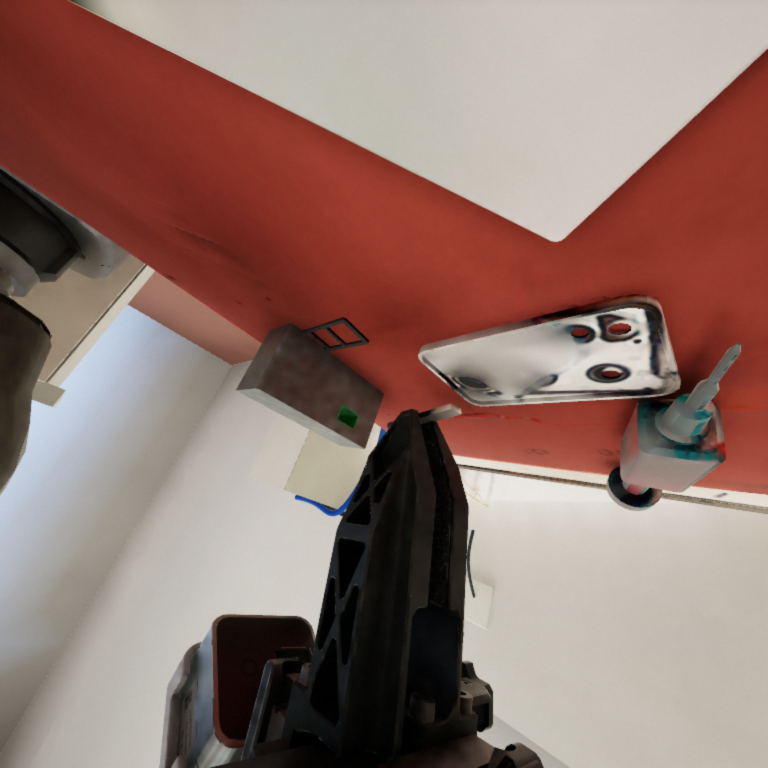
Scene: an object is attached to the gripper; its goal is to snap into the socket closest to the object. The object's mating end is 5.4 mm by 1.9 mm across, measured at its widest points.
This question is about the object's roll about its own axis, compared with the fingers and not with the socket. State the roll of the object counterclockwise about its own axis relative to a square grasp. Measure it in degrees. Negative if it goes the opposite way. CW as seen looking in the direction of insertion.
5.8
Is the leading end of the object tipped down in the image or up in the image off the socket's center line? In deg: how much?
13.2 deg down
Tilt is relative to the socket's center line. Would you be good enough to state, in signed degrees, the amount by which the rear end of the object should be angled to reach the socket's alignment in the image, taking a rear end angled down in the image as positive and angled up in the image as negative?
+13.2°
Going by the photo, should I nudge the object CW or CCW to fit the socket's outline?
Nudge it 9.4° CW.
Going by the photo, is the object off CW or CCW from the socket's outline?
It's off 9.4° CCW.
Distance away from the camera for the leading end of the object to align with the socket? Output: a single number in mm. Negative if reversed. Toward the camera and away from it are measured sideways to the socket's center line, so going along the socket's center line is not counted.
-2
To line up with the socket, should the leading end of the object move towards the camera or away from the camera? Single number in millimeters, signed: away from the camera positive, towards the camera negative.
-2
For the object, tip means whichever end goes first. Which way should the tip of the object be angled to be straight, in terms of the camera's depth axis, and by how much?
Toward the camera, 3.0°
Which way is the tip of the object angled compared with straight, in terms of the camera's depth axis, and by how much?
Away from the camera, 3.0°
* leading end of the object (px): [389, 428]
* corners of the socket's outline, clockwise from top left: [342, 405], [358, 415], [353, 428], [337, 419]
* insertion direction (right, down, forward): [-0.72, 0.06, 0.69]
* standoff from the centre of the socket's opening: 23 mm
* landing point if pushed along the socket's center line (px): [351, 425]
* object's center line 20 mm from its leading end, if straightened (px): [433, 430]
